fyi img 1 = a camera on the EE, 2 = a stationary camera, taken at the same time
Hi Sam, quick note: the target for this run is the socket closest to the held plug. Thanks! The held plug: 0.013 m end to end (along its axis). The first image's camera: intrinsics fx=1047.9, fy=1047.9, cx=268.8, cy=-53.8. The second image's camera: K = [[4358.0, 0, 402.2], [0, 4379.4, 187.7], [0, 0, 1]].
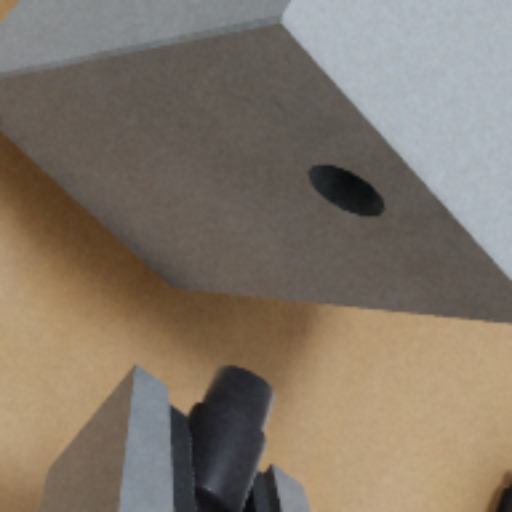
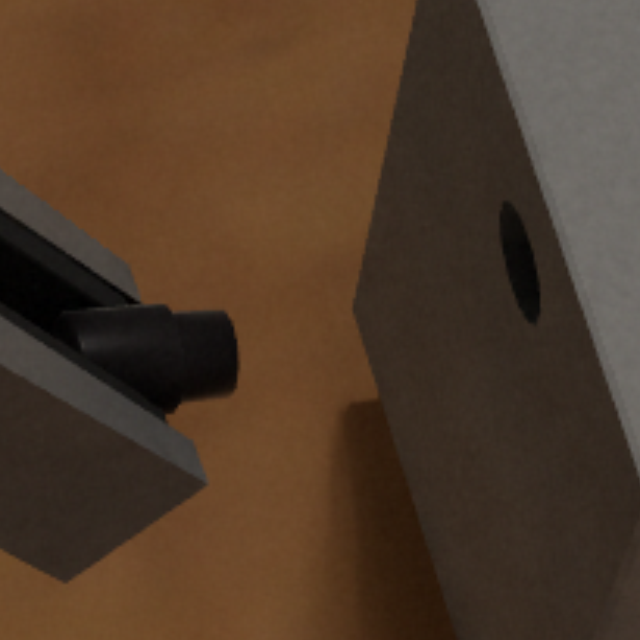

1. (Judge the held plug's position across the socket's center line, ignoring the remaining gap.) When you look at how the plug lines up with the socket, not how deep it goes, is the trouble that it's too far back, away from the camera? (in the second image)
Yes
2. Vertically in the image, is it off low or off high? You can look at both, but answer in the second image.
Low
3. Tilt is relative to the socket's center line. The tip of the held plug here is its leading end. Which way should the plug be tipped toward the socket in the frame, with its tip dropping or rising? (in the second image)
rising
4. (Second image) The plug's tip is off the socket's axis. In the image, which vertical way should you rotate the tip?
Up
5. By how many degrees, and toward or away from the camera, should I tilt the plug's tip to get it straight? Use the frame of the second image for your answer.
10 degrees, toward the camera.
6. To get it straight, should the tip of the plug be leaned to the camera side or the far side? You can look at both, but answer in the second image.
Lean it 10° to the camera side.
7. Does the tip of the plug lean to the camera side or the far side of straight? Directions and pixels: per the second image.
It leans to the far side, by 10°.
